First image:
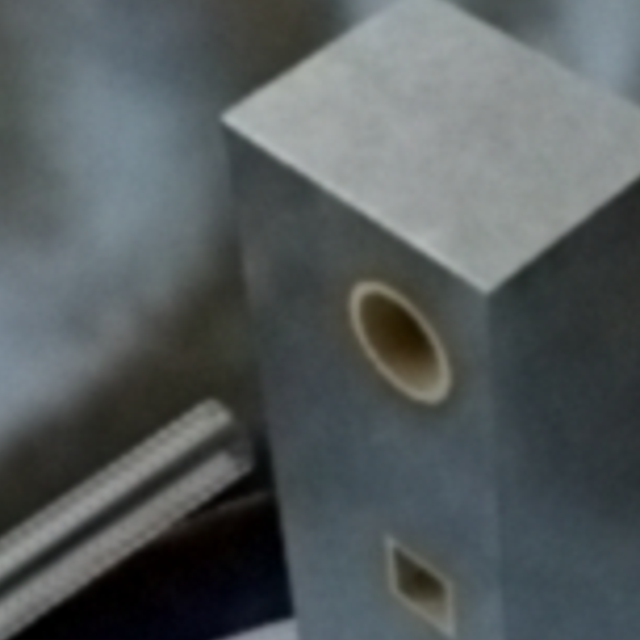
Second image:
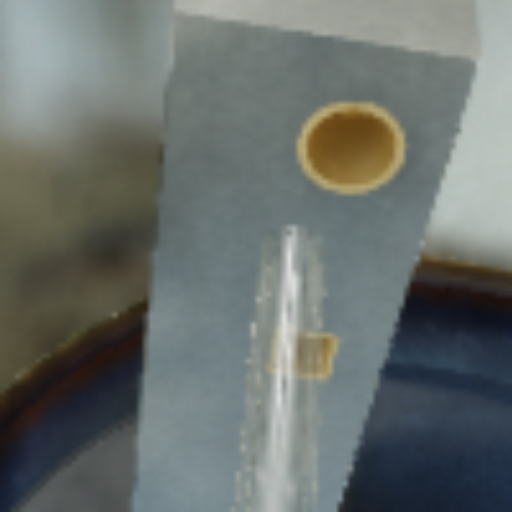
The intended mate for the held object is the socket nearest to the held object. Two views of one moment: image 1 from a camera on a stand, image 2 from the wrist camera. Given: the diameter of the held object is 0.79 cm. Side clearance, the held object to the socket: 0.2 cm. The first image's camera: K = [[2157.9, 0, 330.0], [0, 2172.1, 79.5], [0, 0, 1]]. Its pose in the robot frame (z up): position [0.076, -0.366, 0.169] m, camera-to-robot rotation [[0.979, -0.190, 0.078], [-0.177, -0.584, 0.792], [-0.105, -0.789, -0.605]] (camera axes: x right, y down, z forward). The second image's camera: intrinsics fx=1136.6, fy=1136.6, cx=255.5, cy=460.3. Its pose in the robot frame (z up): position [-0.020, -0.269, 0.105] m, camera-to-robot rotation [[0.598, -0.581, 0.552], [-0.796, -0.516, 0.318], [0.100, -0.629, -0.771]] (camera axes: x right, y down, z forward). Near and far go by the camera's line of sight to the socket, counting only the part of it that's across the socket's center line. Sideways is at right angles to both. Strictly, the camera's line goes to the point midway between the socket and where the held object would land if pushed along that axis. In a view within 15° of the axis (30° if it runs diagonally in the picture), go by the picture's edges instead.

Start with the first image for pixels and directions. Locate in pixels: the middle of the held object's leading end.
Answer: [228, 434]

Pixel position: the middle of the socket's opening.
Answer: [399, 342]

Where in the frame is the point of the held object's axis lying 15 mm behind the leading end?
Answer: [110, 515]

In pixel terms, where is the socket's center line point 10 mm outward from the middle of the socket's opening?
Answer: [327, 397]

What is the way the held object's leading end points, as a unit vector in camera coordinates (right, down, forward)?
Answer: [0.73, -0.43, 0.53]

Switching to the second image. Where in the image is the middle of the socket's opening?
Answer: [351, 149]

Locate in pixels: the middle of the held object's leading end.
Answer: [293, 251]

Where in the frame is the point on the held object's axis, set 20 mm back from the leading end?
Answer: [285, 357]

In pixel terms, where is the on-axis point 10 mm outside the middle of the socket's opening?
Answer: [350, 195]

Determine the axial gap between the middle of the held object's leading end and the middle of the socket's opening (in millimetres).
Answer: 18.0

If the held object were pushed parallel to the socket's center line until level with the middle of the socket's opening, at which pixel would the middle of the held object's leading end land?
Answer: [299, 164]

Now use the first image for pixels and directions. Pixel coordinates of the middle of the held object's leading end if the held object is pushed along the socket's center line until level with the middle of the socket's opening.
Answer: [358, 337]

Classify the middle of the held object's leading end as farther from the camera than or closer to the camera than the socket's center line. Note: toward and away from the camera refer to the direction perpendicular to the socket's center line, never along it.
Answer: Farther

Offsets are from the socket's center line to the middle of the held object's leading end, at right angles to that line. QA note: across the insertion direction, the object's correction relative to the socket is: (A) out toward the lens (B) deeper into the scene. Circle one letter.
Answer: A

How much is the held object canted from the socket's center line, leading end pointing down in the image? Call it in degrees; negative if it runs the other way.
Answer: 2

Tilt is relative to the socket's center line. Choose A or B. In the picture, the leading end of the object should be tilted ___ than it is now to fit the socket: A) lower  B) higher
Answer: B

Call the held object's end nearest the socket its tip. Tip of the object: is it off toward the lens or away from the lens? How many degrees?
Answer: Away from the lens, 3°

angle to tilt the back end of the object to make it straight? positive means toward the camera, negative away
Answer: -3°

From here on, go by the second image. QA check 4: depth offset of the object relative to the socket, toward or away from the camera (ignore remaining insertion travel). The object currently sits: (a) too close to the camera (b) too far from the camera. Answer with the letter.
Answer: b

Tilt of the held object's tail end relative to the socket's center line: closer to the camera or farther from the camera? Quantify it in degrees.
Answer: 4 degrees closer
